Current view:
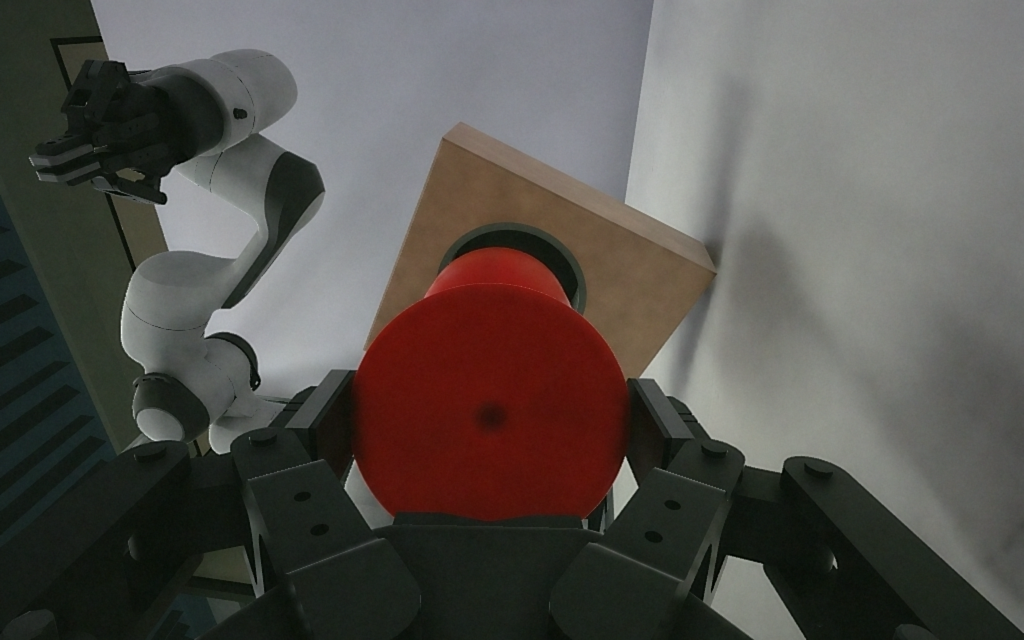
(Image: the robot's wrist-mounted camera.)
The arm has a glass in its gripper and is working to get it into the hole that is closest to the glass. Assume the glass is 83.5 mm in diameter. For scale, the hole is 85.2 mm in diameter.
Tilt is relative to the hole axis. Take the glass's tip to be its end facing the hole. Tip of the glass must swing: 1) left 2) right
2
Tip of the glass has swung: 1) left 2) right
1
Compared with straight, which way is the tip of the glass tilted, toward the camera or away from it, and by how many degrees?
Away from the camera, 22°
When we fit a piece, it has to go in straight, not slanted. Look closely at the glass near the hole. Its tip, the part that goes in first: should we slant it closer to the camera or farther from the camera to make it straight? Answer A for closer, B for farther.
A
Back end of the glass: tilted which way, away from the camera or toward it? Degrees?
Toward the camera, 22°
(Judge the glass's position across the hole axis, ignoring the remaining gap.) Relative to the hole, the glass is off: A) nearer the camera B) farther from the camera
B
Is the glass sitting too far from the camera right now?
Yes
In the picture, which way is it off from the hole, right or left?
left
